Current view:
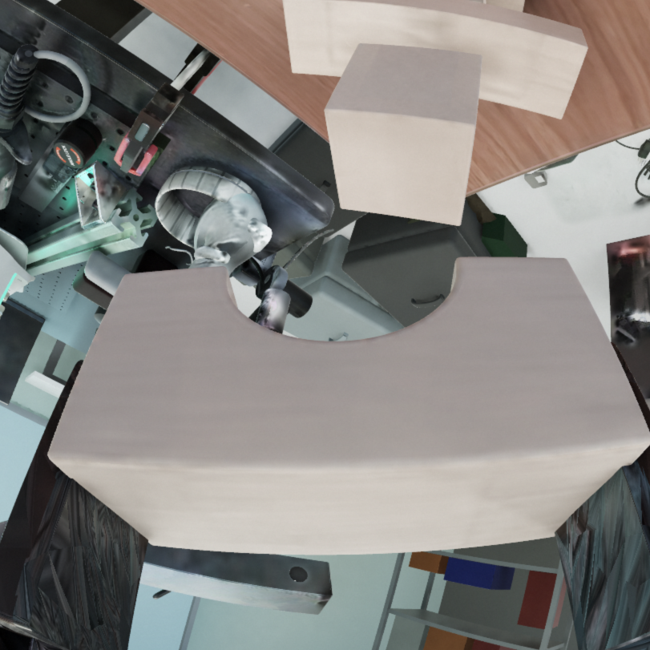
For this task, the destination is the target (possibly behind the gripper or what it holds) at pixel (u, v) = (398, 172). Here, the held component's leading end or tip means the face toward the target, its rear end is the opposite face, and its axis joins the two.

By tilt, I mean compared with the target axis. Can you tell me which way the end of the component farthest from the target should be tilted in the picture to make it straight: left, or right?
Left

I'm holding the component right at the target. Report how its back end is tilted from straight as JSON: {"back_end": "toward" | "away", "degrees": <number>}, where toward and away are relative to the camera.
{"back_end": "toward", "degrees": 19.5}

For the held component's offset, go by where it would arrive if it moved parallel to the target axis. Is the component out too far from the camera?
No

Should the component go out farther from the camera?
Yes

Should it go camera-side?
No.
